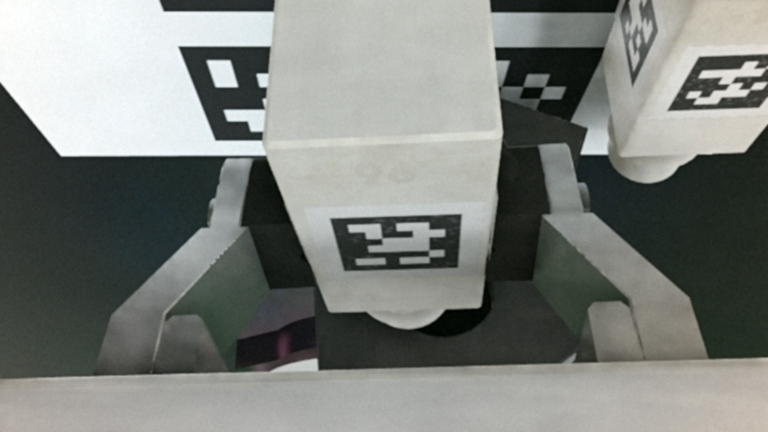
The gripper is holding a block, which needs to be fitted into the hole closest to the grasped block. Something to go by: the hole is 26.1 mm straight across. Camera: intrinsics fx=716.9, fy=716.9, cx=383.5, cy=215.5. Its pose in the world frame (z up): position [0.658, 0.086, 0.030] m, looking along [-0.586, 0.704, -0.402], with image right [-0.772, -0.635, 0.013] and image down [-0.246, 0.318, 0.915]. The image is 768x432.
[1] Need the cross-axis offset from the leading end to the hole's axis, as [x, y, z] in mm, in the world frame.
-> [-5.9, -5.5, -2.1]
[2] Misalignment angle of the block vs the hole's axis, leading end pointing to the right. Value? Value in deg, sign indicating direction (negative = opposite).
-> 1
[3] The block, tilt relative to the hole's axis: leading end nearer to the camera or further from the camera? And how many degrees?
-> 4 degrees nearer
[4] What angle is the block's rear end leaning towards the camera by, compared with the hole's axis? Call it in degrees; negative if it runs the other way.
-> -4
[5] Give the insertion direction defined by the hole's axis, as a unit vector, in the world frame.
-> [-0.68, 0.73, 0.00]
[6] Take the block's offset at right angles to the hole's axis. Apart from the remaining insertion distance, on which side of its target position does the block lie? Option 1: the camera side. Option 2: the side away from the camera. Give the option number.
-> 1
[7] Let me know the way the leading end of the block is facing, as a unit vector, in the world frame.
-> [-0.69, 0.72, 0.08]
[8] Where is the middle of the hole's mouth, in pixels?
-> (442, 283)
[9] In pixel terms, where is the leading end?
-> (408, 289)
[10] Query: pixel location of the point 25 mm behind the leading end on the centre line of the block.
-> (403, 242)
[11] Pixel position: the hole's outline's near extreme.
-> (444, 337)
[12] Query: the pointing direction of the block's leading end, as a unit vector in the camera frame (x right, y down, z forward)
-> [0.07, 0.47, 0.88]
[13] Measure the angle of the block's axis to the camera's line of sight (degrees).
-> 22
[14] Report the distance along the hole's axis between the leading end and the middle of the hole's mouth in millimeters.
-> 3 mm
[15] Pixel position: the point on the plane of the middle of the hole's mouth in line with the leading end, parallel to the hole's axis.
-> (408, 293)
